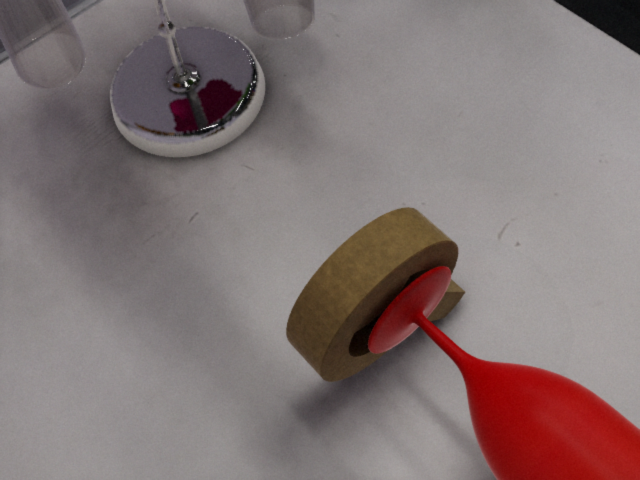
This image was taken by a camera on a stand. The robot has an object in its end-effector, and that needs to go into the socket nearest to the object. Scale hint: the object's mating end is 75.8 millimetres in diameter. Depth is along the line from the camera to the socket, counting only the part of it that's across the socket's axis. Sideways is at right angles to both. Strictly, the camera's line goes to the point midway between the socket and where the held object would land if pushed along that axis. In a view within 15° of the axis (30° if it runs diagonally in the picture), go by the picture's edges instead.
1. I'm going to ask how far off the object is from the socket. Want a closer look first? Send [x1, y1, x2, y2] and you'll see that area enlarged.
[270, 110, 640, 480]
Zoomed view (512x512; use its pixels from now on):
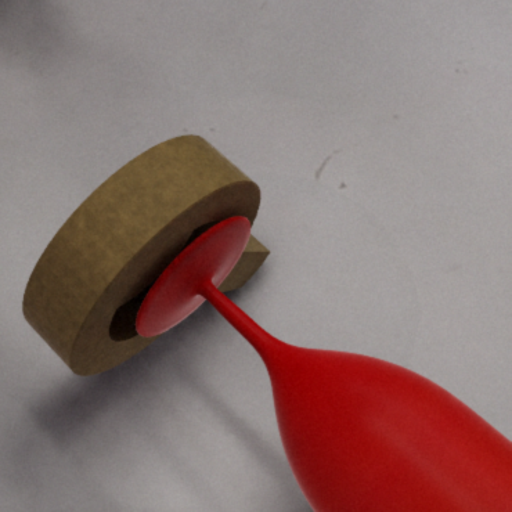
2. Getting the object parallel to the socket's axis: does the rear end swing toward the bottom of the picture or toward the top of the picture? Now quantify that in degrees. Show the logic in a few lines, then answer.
Leading end at [192, 275]
50 mm back along its center line: [268, 347]
If it were straight, that would be at [268, 348]
The difference has a component of 1.2 px toward the top of the picture
At about 2.17 px/mm, that's 1.2 / 2.17 = 0.6 mm
Its rear end leans asin(0.6 / 50) = 1° that way, so its leading end points toward the bottom of the picture
Answer: Down, 1 degree
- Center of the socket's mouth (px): [169, 282]
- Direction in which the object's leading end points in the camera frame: [-0.65, -0.62, 0.44]
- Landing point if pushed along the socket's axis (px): [187, 270]
